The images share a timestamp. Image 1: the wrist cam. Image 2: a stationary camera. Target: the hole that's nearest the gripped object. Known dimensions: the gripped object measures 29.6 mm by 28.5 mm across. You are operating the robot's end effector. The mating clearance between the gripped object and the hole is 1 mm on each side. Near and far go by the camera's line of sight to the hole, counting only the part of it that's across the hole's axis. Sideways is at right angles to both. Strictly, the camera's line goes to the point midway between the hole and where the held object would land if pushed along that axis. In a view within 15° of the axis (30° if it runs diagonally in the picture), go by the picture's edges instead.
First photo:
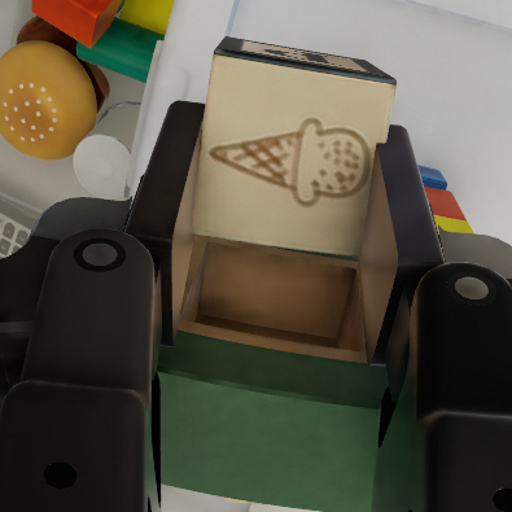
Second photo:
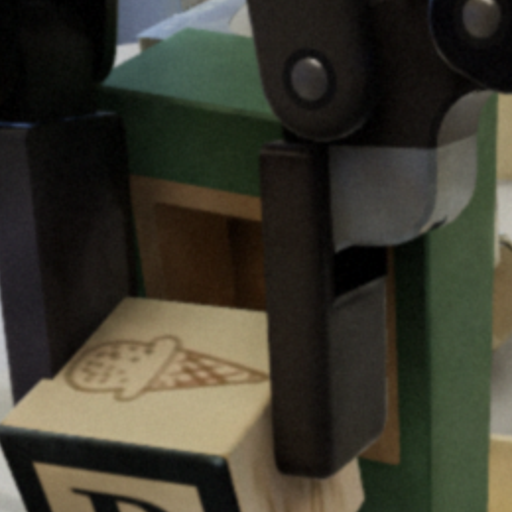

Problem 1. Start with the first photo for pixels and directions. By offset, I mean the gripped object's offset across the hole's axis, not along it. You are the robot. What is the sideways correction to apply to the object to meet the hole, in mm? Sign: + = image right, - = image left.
+3 mm
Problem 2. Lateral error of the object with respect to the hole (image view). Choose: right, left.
Left
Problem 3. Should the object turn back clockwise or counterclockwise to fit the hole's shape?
clockwise
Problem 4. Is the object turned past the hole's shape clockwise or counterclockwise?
counterclockwise
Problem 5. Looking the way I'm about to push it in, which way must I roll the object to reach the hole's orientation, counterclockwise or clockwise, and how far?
Clockwise, 5°.
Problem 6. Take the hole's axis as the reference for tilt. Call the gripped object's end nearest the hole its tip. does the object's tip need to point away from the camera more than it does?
yes
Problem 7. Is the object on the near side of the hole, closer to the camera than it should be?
No
